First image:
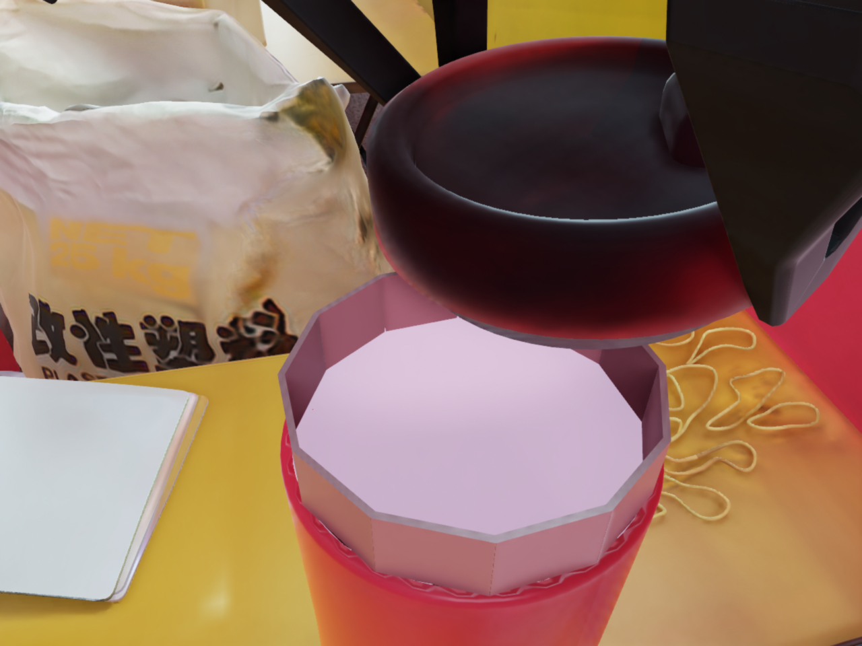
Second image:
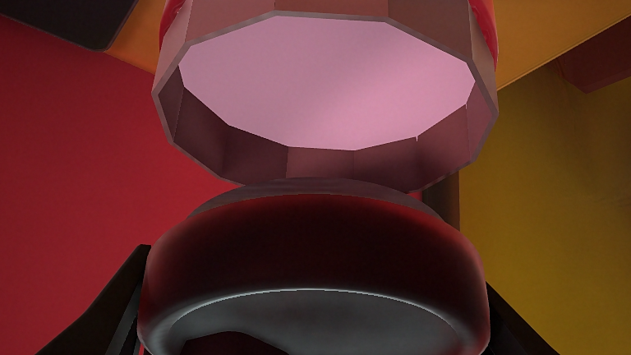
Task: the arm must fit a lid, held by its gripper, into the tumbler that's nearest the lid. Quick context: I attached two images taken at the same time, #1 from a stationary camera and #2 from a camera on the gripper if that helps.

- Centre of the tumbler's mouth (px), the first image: (473, 370)
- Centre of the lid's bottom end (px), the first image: (578, 232)
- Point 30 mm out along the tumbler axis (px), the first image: (481, 243)
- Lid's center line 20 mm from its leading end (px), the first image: (586, 146)
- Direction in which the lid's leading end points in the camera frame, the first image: [0.08, 0.74, 0.67]
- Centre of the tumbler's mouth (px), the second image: (323, 128)
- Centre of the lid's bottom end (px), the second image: (314, 252)
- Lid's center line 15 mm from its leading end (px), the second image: (313, 306)
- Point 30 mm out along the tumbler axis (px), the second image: (317, 250)
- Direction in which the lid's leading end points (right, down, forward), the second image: [0.02, -0.83, 0.56]
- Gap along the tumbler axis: 17.4 mm
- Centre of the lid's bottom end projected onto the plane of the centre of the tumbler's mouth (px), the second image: (317, 193)
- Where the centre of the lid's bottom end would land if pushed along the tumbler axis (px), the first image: (568, 298)
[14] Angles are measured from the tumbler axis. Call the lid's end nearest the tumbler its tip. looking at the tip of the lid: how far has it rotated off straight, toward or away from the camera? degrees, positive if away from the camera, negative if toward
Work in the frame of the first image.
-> +4°
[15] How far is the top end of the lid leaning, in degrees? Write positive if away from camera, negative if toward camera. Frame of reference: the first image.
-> -4°
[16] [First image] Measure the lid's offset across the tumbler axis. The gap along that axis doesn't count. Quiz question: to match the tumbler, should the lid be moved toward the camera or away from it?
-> Toward it
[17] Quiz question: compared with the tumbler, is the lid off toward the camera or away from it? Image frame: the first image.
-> Away from it
